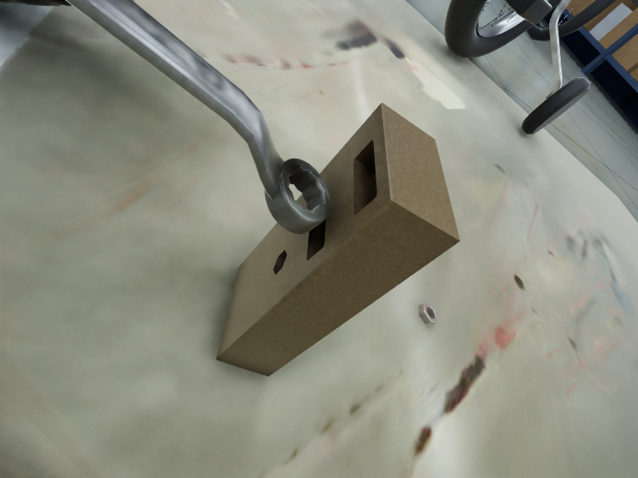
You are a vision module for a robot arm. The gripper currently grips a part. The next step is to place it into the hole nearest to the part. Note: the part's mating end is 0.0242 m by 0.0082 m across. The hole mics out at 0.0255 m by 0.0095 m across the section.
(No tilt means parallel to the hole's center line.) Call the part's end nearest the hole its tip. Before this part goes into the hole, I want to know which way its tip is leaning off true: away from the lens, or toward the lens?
Away from the lens
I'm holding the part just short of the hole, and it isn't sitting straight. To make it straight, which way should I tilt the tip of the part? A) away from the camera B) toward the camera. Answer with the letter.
B
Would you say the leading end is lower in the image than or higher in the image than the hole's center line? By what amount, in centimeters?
Higher, 0.36 cm
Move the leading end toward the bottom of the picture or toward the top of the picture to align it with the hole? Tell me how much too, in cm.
Down, 0.36 cm
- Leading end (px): [322, 213]
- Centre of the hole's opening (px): [317, 223]
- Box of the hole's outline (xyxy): [306, 187, 327, 262]
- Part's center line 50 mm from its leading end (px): [175, 106]
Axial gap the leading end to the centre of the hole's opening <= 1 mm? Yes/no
Yes
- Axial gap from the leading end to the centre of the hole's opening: 0.09 cm
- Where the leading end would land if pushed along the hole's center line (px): [325, 214]
